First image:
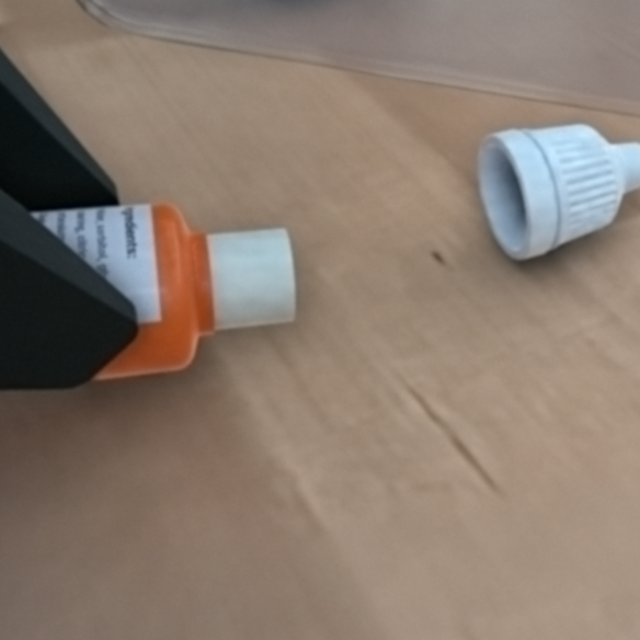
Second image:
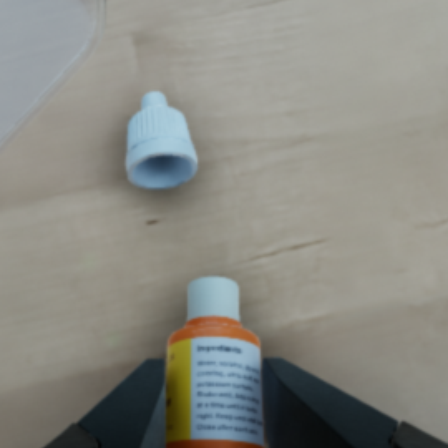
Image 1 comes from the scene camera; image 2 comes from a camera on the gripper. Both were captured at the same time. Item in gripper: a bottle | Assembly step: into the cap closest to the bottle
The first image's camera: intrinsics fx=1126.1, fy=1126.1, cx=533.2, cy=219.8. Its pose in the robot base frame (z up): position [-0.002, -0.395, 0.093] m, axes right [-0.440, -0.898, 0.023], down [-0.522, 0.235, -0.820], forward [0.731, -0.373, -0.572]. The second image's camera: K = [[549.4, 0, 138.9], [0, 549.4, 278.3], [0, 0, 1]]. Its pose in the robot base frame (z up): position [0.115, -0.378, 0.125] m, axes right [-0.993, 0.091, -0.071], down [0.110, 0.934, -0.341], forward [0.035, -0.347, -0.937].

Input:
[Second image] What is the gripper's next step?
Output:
Swing the bottle's back end 7° right and 6° away from the camera, pivoting on its leading end. Move the bottle 7.8 mm left and 1.9 mm away from the camera. Then slide it straight in.
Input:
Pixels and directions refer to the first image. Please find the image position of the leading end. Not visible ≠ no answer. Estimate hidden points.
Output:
(288, 274)
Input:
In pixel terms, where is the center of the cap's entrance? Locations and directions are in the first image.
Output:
(503, 197)
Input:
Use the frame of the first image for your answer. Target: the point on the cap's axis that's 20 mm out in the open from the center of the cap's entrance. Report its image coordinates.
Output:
(359, 233)
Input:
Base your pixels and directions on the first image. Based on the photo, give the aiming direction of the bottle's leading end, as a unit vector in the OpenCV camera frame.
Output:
[0.94, -0.08, 0.32]
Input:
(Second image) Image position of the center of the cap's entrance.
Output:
(162, 172)
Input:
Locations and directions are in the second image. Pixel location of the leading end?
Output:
(212, 287)
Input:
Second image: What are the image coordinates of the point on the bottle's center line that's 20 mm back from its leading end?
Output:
(213, 378)
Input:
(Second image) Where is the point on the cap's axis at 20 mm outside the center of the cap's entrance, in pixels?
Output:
(171, 248)
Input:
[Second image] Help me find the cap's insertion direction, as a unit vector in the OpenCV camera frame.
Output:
[-0.09, -0.93, 0.35]
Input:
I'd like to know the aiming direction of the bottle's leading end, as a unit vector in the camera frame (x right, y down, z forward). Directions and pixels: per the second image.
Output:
[0.05, -0.90, 0.43]
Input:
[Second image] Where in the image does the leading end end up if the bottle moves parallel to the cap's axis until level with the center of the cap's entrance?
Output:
(194, 162)
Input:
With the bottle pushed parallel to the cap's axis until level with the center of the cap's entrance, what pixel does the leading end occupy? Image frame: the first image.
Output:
(528, 212)
